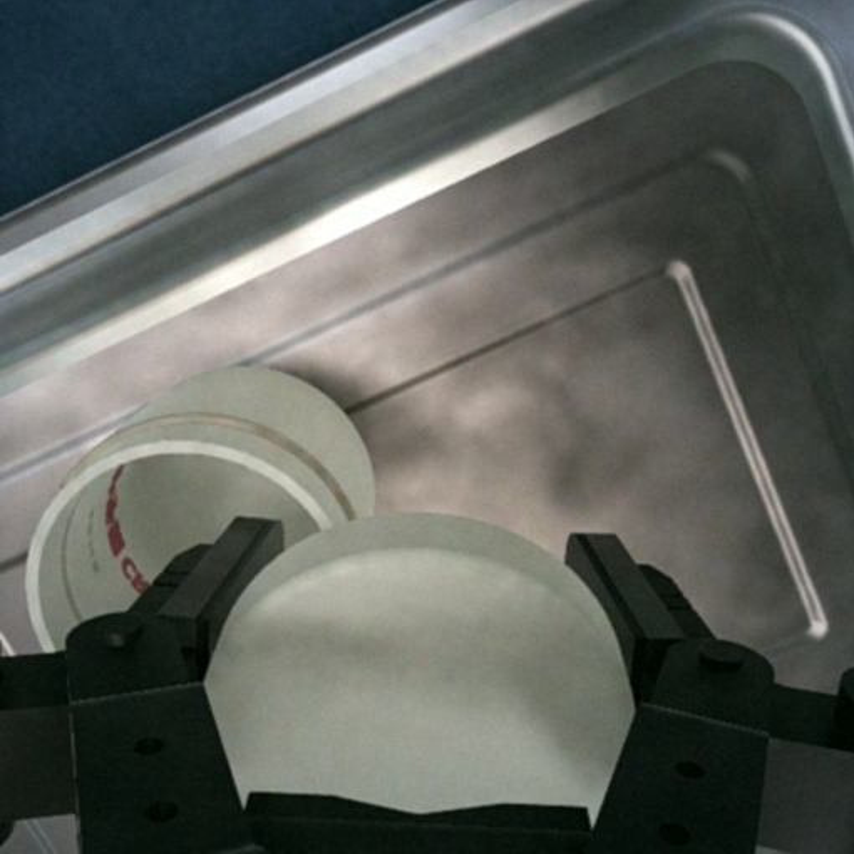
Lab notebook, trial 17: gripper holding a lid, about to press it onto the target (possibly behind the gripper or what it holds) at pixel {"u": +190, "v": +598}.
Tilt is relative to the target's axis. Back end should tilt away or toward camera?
toward

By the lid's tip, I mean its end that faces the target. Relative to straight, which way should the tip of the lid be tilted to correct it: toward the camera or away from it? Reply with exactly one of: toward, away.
away

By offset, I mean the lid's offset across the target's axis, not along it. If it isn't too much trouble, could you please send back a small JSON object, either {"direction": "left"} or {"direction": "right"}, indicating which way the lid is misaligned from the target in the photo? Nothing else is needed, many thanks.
{"direction": "right"}
